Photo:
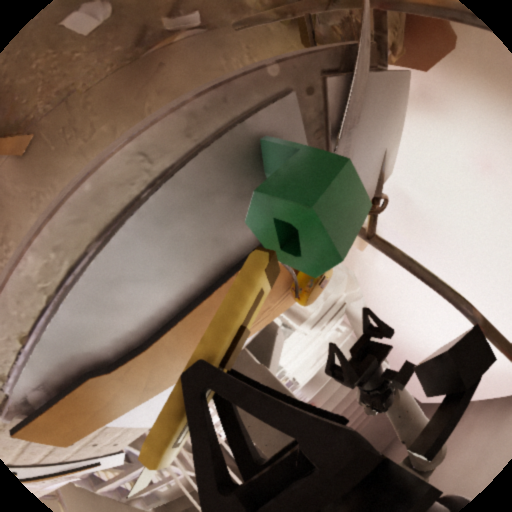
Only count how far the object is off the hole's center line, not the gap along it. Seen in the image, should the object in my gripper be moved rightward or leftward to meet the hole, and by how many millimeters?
Rightward, 2 mm
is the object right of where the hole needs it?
no
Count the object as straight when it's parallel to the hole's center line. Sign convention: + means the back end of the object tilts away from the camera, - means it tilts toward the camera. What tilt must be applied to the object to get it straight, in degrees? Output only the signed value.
+5
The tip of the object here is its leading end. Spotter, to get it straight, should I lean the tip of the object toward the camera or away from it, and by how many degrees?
Toward the camera, 5°
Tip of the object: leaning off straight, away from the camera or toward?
Away
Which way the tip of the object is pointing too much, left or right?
It points too much to the left.
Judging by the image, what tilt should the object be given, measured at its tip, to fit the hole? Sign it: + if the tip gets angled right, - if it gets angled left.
9°
